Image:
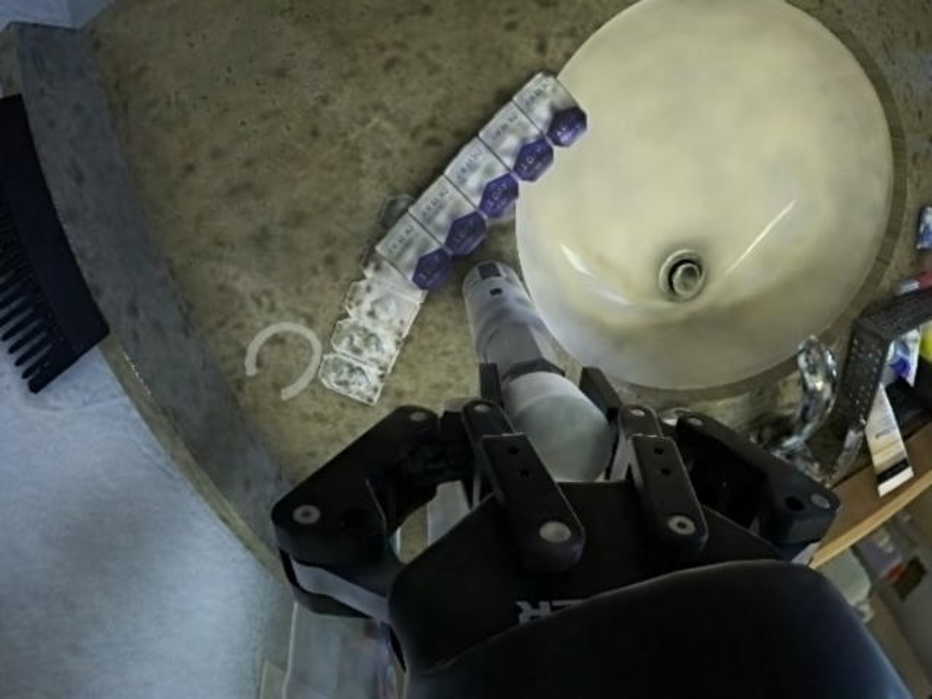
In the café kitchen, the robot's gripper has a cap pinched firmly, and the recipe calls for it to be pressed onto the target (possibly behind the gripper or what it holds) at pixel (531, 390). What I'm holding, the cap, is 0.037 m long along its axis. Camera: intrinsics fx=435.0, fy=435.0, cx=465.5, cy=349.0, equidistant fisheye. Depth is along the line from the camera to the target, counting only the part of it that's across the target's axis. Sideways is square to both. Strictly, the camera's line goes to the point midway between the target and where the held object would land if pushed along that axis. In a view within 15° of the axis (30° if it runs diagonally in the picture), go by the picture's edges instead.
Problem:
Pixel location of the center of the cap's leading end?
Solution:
(539, 415)
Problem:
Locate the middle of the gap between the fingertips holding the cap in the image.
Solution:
(536, 387)
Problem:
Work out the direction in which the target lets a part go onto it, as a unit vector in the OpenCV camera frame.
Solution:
[-0.09, -0.48, 0.87]
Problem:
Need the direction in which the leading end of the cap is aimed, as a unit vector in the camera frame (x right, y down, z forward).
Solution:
[0.01, -0.14, 0.99]
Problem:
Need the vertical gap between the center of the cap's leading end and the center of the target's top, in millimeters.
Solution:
13.8 mm
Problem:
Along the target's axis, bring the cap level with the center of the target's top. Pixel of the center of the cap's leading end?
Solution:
(532, 394)
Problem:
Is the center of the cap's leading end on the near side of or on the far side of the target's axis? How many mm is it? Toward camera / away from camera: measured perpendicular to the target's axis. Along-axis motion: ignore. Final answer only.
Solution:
Far side, 2.2 mm
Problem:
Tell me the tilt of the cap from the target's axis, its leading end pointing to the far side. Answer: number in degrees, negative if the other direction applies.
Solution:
+21
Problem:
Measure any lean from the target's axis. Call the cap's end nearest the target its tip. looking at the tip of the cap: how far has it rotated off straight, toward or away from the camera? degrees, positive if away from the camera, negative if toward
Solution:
+21°
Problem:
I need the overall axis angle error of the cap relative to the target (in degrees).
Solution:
21°
